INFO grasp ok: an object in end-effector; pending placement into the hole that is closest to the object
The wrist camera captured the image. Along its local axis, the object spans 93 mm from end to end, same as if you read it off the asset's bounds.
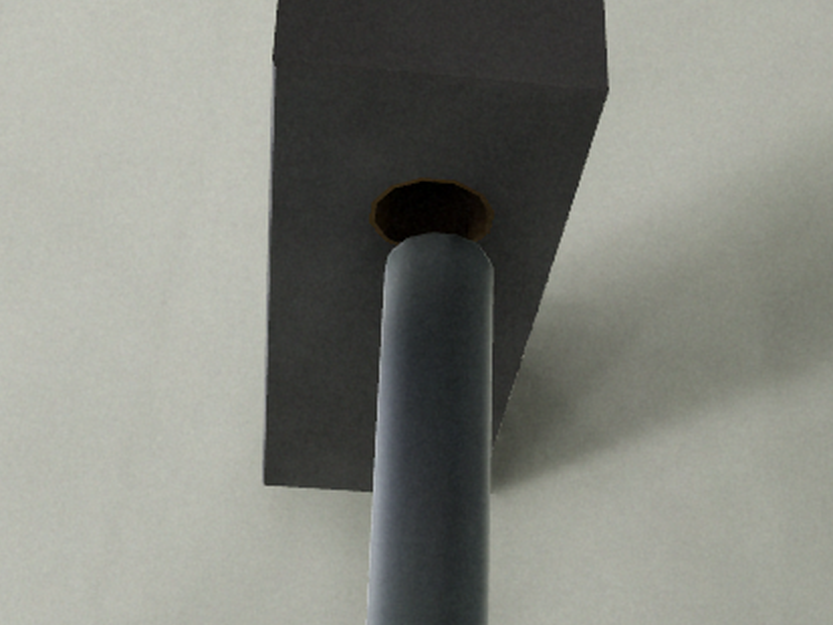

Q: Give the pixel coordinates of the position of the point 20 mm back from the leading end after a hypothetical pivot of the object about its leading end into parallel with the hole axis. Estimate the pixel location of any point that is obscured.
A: x=435, y=450
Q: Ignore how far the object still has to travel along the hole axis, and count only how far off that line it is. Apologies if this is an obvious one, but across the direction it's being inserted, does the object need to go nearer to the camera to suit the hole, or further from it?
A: nearer
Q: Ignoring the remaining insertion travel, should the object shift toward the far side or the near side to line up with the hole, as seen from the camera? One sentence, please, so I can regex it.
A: It should shift toward the near side.
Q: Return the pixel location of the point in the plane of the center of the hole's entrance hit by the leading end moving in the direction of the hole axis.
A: x=439, y=232
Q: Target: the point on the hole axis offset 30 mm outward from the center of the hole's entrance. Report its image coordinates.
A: x=425, y=515
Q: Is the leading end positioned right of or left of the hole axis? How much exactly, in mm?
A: 0.8 mm right
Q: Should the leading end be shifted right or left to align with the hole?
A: Left
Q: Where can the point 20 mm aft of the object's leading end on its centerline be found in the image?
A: x=432, y=451
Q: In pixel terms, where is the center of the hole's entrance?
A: x=431, y=217
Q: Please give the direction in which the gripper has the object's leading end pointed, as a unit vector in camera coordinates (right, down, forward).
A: [0.02, -0.89, 0.46]
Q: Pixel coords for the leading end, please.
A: x=439, y=257
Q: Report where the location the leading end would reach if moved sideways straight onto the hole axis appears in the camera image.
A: x=431, y=242
